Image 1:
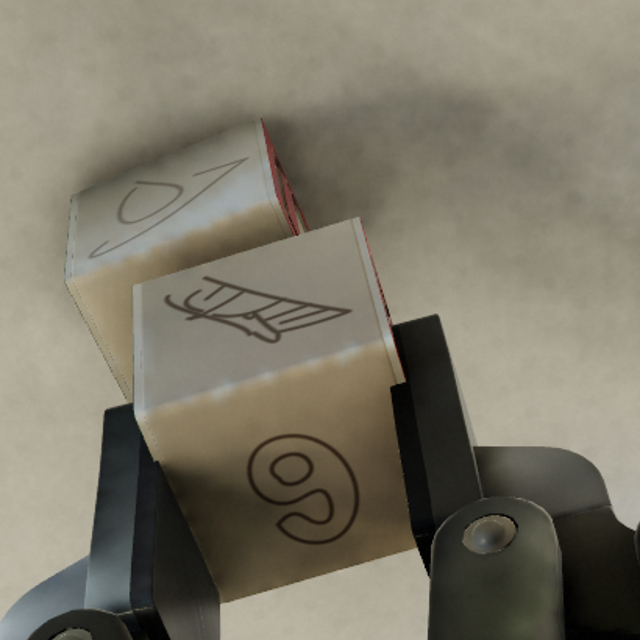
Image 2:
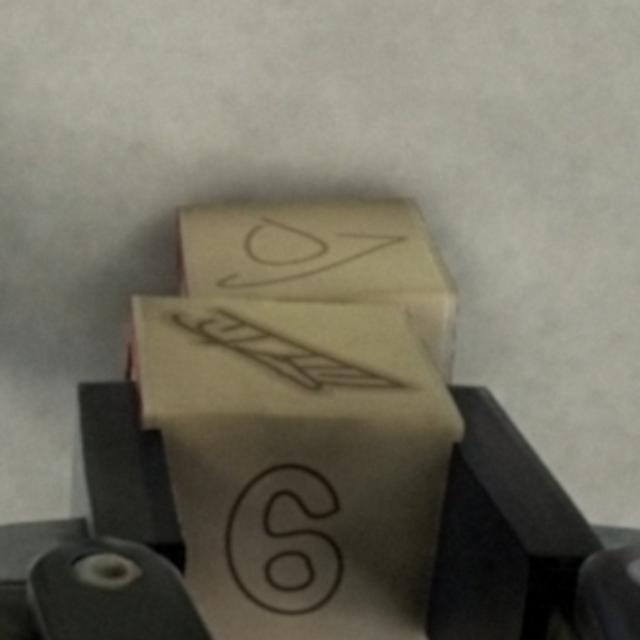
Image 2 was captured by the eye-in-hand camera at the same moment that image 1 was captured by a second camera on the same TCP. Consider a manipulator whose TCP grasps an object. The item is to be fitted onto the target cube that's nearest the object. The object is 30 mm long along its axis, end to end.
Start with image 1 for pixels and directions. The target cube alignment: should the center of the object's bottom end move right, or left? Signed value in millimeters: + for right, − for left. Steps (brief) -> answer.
Leading end at (279, 345), target cube at (214, 332)
Gap along the axis ≈ 5.6 mm
Pushed straight on, it lands at (276, 325)
Its miss has a component of 61.8 px right
Scale that way ≈ 7.57 px/mm
Offset = 61.8 / 7.57 = 8.2 mm
Final answer: -8.2
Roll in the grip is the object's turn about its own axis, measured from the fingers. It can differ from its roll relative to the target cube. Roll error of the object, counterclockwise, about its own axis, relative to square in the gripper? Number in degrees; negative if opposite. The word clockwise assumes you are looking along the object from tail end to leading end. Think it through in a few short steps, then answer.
Across its leading end, its midline runs from (170, 377) to (389, 312)
Square in the fingers, that would run from (171, 378) to (388, 310)
So it's rolled about 1° clockwise
Final answer: -1
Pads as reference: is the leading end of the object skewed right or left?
left
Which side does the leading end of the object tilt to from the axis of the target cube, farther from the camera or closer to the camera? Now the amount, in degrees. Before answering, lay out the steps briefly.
If it were straight, the object would be seen about 28° from end-on
It's seen about 32° from end-on
Its tail end leans 32 - 28 = 4° farther from the camera, so its leading end points closer to the camera
Final answer: 4° closer
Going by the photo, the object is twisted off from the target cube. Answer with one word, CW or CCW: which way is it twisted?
CW
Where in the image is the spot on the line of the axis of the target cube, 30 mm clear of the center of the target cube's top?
(225, 450)
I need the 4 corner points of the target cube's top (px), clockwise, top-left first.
(62, 280), (277, 194), (358, 382), (157, 459)
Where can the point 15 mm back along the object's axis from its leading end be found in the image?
(289, 409)
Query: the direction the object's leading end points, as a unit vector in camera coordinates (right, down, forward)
[-0.10, -0.54, 0.83]
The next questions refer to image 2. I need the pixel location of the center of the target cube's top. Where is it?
(317, 413)
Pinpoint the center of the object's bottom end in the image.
(253, 421)
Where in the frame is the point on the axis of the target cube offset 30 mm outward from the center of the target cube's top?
(353, 559)
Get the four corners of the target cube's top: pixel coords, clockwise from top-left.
(187, 300), (459, 292), (439, 519), (187, 523)
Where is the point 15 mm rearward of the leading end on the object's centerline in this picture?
(269, 483)
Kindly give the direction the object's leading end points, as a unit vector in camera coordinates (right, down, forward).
[0.06, -0.42, 0.91]
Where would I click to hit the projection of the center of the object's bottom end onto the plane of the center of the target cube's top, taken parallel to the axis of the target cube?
(249, 397)
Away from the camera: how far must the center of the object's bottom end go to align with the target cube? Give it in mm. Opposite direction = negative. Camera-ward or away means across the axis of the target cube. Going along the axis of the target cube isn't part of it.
3.9
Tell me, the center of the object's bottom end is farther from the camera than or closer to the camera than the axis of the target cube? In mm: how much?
3.9 mm closer
